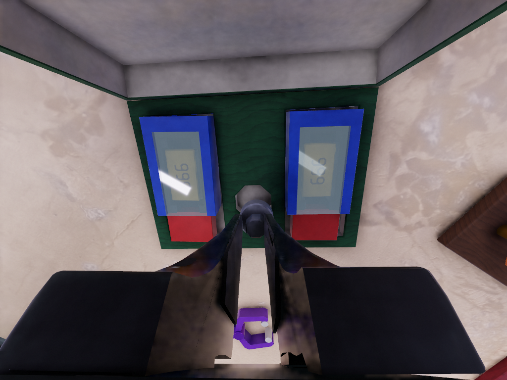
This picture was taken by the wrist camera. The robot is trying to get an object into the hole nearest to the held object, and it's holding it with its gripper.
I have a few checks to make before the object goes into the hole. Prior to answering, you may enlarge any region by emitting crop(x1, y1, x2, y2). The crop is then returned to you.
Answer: crop(200, 160, 300, 260)
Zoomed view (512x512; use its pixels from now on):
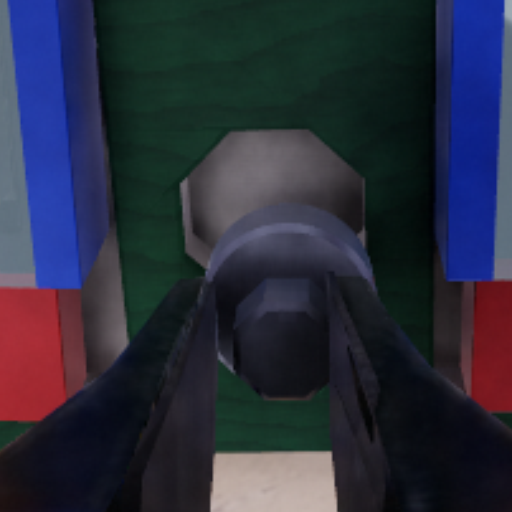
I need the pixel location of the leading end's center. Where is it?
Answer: (289, 281)
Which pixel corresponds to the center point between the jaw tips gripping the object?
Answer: (283, 262)
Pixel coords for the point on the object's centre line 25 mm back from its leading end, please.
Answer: (286, 345)
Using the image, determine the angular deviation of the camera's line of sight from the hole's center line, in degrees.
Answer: 24 deg
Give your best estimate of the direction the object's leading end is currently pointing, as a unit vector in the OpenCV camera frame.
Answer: [0.03, -0.22, 0.97]
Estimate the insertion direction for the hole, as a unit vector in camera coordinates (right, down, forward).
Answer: [0.05, -0.34, 0.94]
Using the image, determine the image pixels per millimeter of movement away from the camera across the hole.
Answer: 5.8
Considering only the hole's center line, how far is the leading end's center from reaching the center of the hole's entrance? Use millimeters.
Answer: 5 mm
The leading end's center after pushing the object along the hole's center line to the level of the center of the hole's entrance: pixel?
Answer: (290, 267)
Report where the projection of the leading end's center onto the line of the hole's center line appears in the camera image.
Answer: (271, 232)
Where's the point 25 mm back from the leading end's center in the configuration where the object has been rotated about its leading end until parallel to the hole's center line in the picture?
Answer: (283, 366)
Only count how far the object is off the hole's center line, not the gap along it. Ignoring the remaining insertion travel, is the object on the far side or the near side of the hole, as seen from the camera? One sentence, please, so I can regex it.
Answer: It is on the far side.
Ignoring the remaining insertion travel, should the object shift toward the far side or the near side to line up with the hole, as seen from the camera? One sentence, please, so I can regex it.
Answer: It should shift toward the near side.
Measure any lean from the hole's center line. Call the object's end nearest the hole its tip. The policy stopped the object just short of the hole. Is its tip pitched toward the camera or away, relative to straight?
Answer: Its tip is pitched away from the camera.
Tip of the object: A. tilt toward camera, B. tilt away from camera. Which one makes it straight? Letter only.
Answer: A
